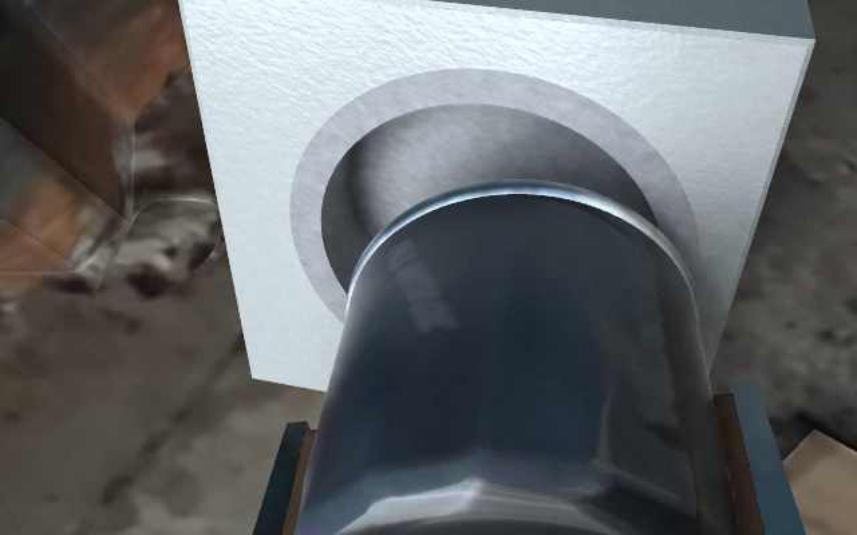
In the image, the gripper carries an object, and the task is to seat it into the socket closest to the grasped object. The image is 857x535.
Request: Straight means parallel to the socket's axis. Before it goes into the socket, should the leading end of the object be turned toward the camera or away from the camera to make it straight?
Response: toward
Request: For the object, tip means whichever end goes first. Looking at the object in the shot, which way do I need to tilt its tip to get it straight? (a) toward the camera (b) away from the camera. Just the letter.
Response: a
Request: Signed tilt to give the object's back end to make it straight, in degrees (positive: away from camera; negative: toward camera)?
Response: +3°
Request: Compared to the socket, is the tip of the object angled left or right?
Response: Left.
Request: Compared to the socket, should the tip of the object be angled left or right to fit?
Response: Right.
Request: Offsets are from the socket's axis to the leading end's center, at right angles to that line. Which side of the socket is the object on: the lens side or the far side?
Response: the far side
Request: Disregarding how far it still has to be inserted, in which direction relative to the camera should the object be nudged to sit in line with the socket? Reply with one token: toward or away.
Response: toward
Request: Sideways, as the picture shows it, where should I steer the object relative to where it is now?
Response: Further left
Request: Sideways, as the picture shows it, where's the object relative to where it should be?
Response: Too far right
